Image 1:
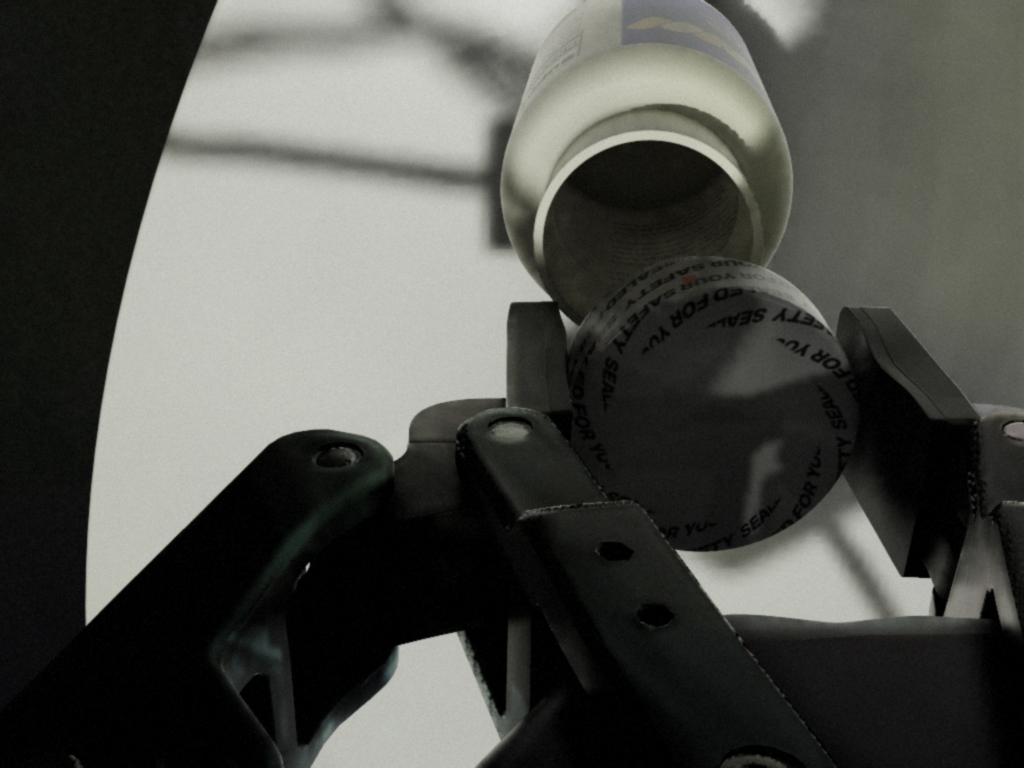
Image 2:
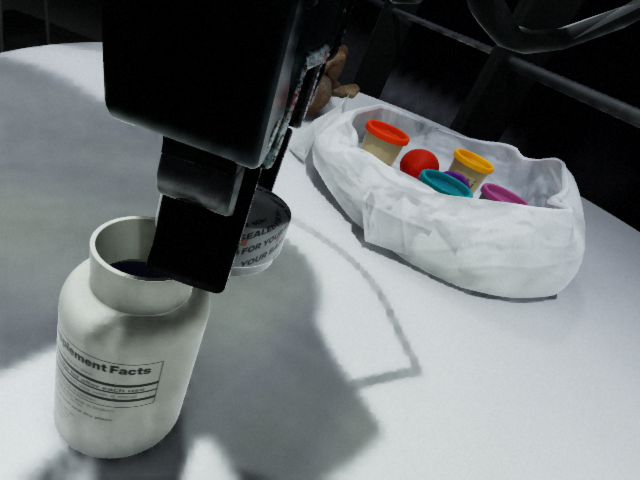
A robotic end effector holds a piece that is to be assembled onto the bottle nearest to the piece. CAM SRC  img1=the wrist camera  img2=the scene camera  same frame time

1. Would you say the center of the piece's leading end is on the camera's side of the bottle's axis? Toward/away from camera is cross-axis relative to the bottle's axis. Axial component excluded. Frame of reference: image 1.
no
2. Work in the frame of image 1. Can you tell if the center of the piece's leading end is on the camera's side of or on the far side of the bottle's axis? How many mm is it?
far side, 20 mm
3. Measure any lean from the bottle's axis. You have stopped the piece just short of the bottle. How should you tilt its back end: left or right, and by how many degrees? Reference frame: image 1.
Left, 6°
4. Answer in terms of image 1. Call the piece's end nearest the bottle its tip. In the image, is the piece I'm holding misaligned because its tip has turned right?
No
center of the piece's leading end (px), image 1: (692, 374)
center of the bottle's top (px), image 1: (646, 243)
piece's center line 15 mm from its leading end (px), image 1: (710, 420)
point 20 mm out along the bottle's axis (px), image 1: (649, 299)
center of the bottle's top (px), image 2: (149, 245)
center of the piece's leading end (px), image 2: (217, 244)
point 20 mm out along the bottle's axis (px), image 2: (160, 189)
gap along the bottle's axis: 4 mm
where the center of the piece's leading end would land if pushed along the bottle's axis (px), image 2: (215, 253)
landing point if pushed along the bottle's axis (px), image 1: (691, 363)
